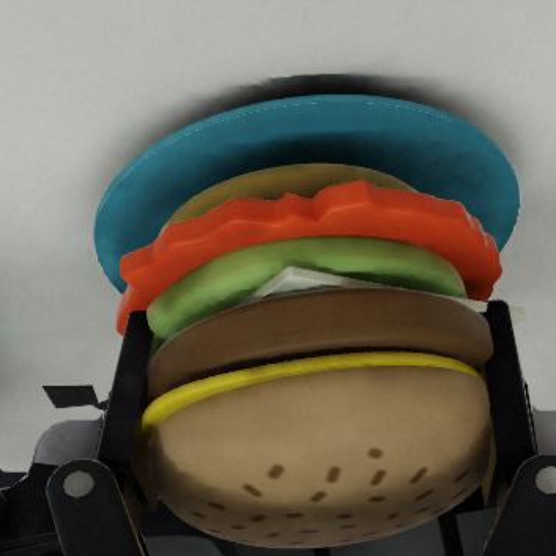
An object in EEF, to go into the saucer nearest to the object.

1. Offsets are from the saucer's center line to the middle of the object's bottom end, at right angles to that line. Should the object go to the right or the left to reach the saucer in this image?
The right
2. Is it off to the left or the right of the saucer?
left
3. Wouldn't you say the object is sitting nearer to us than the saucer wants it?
Yes
